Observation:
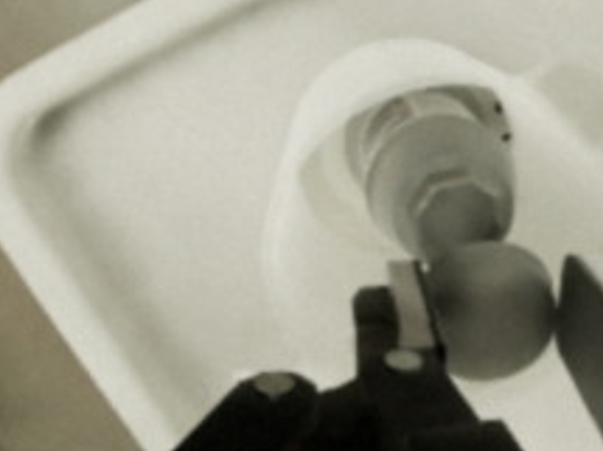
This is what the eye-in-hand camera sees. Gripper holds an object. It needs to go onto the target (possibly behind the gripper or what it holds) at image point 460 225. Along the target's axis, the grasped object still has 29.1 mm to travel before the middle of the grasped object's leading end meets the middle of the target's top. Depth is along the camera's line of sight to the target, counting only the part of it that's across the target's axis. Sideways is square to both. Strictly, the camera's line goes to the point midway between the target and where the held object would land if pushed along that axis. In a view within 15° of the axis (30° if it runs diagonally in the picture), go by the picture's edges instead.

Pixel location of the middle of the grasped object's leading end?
[482, 304]
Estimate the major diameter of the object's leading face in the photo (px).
145
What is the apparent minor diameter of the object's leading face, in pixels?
116
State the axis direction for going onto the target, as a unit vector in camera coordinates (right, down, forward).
[0.03, -0.42, 0.91]
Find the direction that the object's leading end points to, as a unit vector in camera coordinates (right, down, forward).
[0.04, -0.54, 0.84]
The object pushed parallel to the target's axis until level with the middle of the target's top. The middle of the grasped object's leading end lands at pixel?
[456, 246]
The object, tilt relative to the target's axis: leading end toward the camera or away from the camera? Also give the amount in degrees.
7° toward
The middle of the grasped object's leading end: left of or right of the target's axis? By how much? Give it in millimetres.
2.9 mm left
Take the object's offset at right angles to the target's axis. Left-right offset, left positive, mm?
2.9 mm
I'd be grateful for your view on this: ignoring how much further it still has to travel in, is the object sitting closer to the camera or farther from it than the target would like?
farther
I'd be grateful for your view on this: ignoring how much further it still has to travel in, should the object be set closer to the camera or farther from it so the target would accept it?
closer
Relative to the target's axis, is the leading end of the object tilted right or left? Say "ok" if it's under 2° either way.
Right
